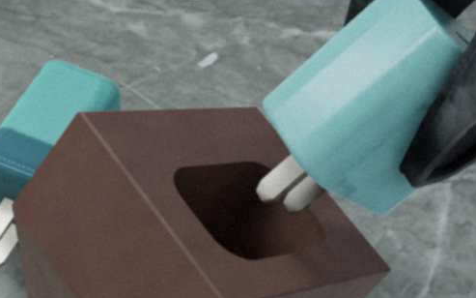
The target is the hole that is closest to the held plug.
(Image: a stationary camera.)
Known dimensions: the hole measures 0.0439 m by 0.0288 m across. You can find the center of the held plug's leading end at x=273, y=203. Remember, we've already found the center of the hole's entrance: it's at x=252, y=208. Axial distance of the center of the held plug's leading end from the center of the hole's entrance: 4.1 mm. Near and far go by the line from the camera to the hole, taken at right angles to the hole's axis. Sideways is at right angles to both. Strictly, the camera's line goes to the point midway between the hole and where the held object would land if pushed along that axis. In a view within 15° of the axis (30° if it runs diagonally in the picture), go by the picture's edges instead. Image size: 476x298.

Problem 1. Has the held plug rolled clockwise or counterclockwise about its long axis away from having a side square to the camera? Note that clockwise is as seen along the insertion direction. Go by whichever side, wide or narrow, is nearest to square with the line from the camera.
Clockwise

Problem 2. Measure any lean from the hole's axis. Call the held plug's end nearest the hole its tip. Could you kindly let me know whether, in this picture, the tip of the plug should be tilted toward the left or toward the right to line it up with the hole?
The tip should be tilted toward the right.

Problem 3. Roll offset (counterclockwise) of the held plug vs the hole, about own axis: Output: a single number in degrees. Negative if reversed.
-11

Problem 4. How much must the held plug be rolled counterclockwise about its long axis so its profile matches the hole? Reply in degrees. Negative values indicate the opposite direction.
11

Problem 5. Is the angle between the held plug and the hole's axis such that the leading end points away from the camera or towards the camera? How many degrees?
Towards, 11 degrees

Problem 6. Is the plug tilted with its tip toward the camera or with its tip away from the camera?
It's tilted 11° with its tip toward the camera.
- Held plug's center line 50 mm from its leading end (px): x=437, y=63
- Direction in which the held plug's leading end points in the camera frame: [-0.71, 0.63, 0.31]
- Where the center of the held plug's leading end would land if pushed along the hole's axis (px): x=263, y=215
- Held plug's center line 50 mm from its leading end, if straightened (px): x=406, y=47
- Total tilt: 14 degrees
